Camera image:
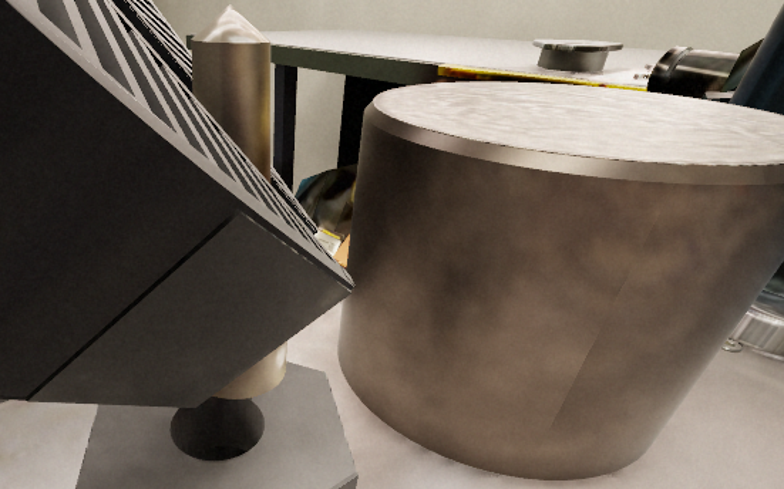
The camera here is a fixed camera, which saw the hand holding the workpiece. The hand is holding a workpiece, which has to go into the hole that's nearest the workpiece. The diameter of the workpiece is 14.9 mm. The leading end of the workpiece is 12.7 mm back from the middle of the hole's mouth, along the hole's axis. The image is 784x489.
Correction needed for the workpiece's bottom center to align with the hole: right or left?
left
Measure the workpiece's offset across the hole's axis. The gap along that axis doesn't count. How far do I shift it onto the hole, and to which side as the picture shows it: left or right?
3 mm to the left
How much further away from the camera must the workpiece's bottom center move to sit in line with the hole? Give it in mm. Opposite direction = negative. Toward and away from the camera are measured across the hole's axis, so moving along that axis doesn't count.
+1
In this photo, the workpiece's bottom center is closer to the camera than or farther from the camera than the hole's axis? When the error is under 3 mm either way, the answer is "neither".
neither
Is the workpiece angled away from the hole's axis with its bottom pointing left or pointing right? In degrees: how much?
0.9 degrees left
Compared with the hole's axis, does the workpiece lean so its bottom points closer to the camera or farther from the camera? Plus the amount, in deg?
0.6 degrees closer
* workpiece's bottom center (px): [236, 365]
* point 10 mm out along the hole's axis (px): [214, 378]
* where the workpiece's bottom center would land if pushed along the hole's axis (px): [238, 425]
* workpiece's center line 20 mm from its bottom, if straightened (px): [231, 242]
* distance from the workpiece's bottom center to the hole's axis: 4 mm
